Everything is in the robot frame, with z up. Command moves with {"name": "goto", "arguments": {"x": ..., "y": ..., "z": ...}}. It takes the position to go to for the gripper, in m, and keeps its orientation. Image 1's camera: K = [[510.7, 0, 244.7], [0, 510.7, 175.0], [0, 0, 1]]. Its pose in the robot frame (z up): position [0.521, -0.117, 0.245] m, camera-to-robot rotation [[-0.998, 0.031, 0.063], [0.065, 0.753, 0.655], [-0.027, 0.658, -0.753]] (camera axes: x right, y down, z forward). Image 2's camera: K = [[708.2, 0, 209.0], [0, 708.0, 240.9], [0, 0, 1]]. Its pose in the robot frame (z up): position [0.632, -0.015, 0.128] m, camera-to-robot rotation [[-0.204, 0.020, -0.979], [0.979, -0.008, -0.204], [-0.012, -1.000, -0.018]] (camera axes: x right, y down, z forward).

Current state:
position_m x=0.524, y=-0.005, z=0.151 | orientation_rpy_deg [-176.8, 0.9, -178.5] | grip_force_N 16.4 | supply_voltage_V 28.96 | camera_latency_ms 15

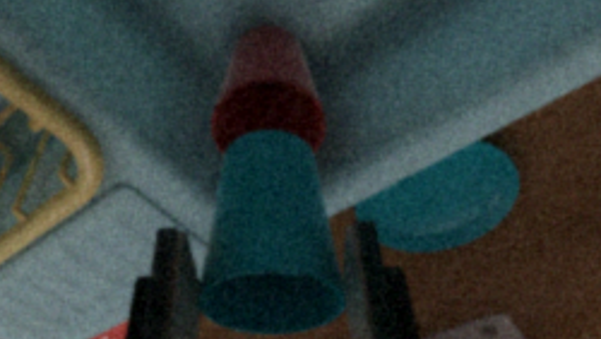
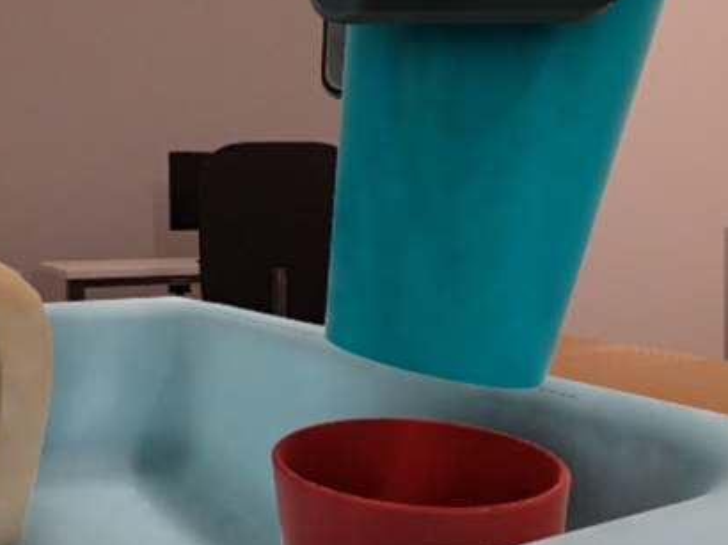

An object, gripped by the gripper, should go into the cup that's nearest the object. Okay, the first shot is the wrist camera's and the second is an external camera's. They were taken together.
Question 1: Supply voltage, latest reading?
28.96 V
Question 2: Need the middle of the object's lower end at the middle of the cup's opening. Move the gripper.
{"name": "goto", "arguments": {"x": 0.524, "y": -0.007, "z": 0.136}}
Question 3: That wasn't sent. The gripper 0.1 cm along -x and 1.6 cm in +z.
{"name": "goto", "arguments": {"x": 0.523, "y": -0.005, "z": 0.167}}
